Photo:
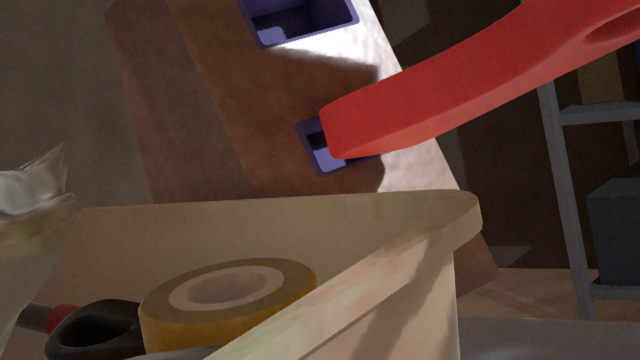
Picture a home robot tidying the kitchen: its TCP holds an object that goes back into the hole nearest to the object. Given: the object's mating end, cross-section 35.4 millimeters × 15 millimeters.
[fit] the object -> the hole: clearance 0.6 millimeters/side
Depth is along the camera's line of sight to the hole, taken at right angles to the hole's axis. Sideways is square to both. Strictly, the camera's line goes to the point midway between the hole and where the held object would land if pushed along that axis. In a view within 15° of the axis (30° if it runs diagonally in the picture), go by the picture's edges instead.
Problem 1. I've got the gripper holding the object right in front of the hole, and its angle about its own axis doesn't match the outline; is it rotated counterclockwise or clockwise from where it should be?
It's rotated 8° clockwise from where it should be.
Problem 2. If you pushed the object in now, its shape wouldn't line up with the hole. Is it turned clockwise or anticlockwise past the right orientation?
It's turned clockwise past it.
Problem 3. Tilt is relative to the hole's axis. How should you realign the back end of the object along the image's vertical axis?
Tilt it up
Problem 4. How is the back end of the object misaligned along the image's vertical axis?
Tilted down
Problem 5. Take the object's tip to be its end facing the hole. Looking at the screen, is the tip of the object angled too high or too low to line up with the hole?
Too high
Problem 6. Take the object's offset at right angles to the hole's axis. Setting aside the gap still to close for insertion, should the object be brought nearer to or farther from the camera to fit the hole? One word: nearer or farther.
farther
